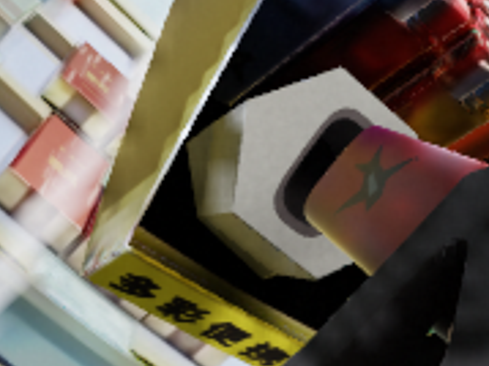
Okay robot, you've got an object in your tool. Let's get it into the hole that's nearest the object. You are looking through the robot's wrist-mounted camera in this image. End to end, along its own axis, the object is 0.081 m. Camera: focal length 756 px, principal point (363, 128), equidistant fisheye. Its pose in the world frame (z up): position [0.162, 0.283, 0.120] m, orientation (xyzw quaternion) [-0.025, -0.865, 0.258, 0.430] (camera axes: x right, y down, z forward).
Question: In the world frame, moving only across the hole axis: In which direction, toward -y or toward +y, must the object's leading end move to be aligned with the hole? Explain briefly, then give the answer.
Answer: Move toward the bottom of the picture ≈ -2.0 mm, along [-0.26, 0.92, -0.28]
Move away from the viewer ≈ 4.7 mm, along [-0.85, -0.08, 0.52]
y: -2.0 × 0.92 + 4.7 × -0.08 = -2.2 mm
So: -y

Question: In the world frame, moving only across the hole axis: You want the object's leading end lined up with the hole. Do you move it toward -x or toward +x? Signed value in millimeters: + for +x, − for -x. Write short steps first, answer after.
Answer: Move toward the bottom of the picture ≈ -2.0 mm, along [-0.26, 0.92, -0.28]
Move away from the viewer ≈ 4.7 mm, along [-0.85, -0.08, 0.52]
x: -2.0 × -0.26 + 4.7 × -0.85 = -3.5 mm
So: -3.5

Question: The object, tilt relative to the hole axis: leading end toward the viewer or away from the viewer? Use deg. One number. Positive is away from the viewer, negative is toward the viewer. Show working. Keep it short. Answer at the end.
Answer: Leading end at (349, 177)
30 mm back along its center line: (411, 213)
If it were straight, that would be at (421, 163)
The difference has a component of 16.6 px toward the viewer
At about 5.57 px/mm, that's 16.6 / 5.57 = 3.0 mm
Its rear end leans asin(3.0 / 30) = 6° that way, so its leading end points away from the viewer
So: 6

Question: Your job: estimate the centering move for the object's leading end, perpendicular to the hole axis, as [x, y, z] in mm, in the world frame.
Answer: [-3.5, -2.2, 3.0]

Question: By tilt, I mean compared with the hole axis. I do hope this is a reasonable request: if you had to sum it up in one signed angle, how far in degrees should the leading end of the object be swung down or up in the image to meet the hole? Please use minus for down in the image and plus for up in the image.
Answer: -15°

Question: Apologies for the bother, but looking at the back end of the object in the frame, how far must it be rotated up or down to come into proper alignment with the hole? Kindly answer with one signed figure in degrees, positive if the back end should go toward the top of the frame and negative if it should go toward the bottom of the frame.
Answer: +15°

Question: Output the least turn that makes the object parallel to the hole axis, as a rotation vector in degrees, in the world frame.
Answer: [14, -4, -6]

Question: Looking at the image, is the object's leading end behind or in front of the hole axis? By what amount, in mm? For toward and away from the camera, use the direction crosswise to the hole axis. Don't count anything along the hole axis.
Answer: in front, 4.7 mm

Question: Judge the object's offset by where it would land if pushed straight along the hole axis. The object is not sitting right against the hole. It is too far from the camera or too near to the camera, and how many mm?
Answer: Too near to the camera, by 4.7 mm.

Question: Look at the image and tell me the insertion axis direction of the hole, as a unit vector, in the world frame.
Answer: [-0.46, -0.38, -0.80]
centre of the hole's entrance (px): (329, 171)
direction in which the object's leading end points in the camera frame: [-0.35, -0.14, 0.93]
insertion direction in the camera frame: [-0.40, 0.13, 0.91]
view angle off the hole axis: 21 deg
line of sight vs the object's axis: 22 deg
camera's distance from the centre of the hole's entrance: 17.0 cm
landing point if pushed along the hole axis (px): (311, 184)
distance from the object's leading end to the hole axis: 5.1 mm
